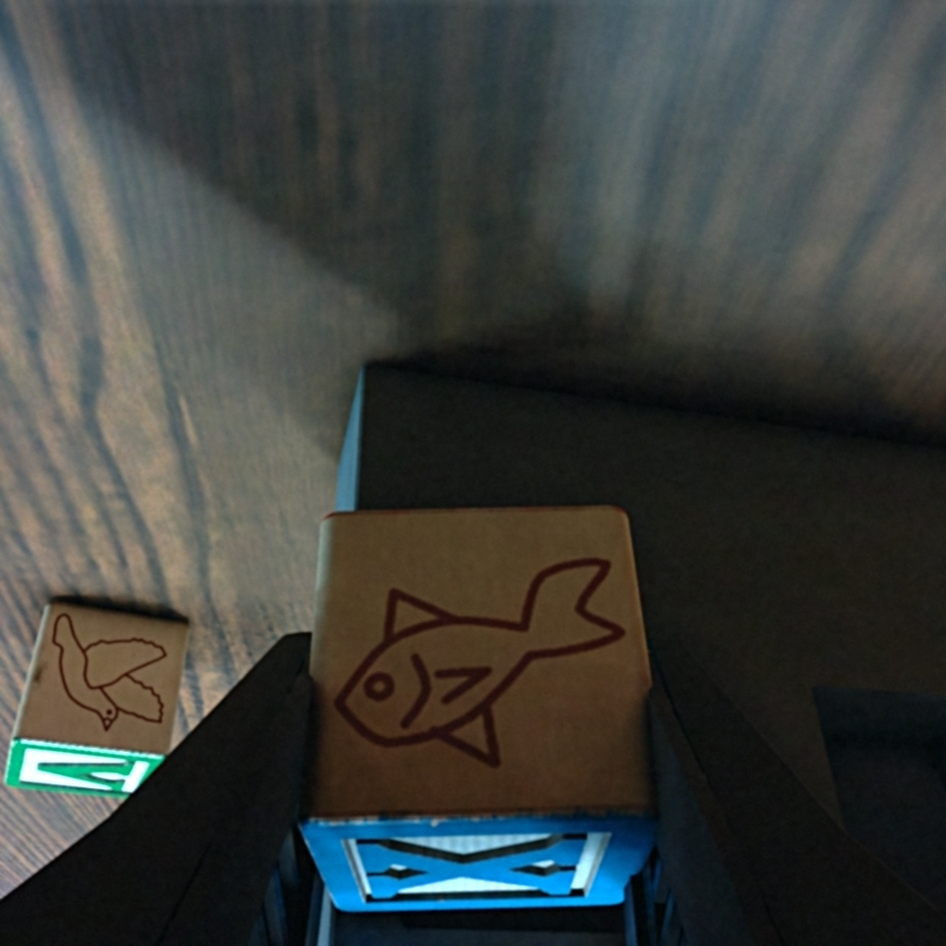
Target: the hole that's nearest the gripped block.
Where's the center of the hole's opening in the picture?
[534, 785]
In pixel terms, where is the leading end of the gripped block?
[477, 766]
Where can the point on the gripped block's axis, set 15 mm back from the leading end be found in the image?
[478, 712]
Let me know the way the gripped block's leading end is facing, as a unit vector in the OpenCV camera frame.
[0.00, 0.60, 0.80]
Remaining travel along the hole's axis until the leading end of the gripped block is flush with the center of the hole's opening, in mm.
4.4 mm
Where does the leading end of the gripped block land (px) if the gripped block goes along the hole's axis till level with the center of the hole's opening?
[467, 778]
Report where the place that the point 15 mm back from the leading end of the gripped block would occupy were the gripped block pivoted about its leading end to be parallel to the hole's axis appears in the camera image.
[513, 716]
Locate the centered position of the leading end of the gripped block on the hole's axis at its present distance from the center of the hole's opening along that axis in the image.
[546, 772]
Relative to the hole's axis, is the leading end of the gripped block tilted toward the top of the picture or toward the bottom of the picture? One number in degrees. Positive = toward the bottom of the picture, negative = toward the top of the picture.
1
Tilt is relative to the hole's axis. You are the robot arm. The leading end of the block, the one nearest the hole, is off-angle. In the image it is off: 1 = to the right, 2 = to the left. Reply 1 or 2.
1
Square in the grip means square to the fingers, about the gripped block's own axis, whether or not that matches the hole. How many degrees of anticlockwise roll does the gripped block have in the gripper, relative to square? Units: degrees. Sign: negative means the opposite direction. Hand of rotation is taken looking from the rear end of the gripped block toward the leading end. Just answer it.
2
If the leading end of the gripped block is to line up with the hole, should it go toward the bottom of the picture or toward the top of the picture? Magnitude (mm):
0.1 mm down
